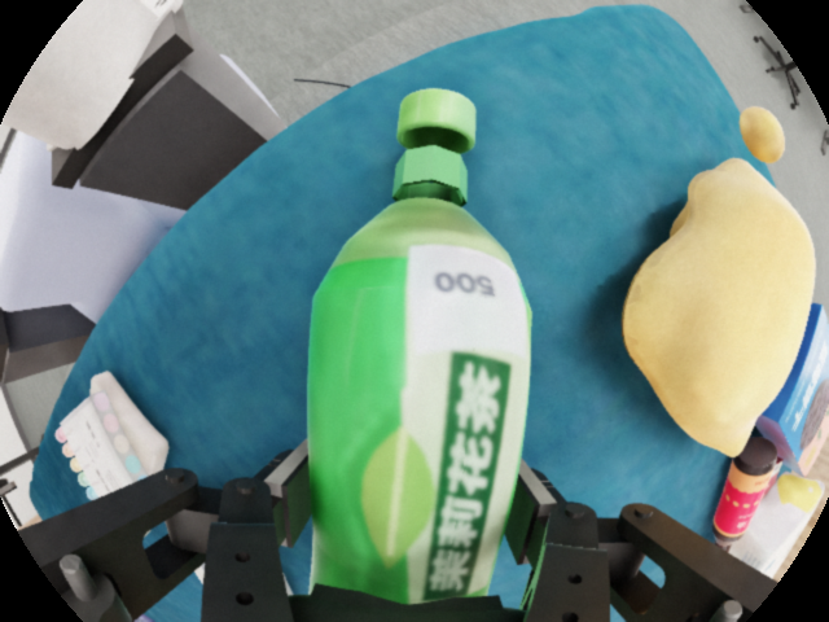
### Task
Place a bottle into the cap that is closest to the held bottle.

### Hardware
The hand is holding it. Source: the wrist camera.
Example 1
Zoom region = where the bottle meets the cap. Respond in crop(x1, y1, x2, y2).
crop(270, 0, 640, 370)
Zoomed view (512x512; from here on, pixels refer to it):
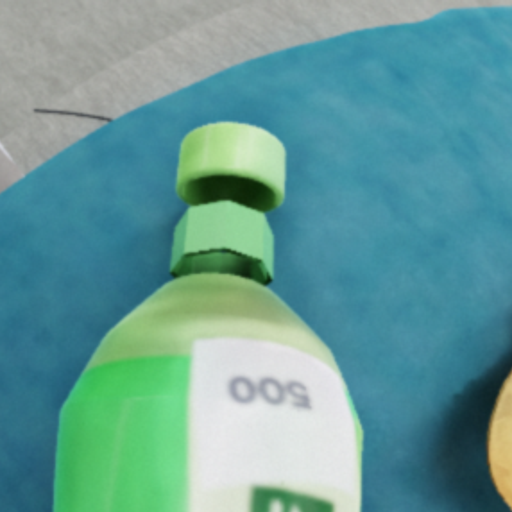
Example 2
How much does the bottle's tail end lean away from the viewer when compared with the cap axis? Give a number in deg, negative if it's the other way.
-15
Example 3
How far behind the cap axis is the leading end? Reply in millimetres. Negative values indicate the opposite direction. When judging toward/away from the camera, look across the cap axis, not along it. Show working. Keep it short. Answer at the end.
Leading end at [224, 230], cap at [229, 196]
Gap along the axis ≈ 13.1 mm
Pushed straight in, it lands at [228, 187]
Its miss has a component of 8.5 px toward the viewer
Scale that way ≈ 1.51 px/mm
Offset = 8.5 / 1.51 = 5.6 mm
Answer: -5.6
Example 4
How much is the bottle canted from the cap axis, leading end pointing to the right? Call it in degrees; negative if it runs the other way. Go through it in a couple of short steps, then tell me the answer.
Leading end at [224, 230]
50 mm back along its center line: [210, 416]
If it were straight, that would be at [206, 419]
The difference has a component of 3.8 px to the right
At about 4.18 px/mm, that's 3.8 / 4.18 = 0.9 mm
Its tail end leans asin(0.9 / 50) = 1° that way, so its leading end points to the left
Answer: -1
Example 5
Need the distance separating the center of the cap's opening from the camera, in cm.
12.8 cm
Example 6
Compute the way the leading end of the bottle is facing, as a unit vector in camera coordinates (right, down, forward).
[0.08, -0.98, 0.16]
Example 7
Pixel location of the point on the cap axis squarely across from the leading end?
[226, 237]
